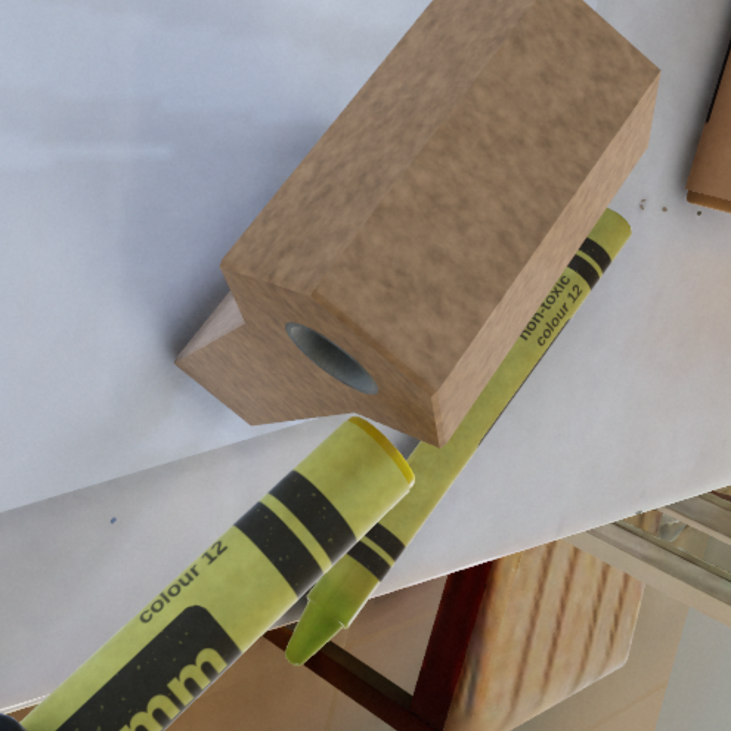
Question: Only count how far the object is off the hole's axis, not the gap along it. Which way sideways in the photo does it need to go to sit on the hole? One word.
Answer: left
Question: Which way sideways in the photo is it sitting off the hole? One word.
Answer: right
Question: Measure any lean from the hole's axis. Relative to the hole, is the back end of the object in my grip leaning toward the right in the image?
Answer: No
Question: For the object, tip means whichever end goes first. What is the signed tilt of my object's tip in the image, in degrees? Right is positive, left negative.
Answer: 11°
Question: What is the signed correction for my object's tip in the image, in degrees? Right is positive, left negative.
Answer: -11°
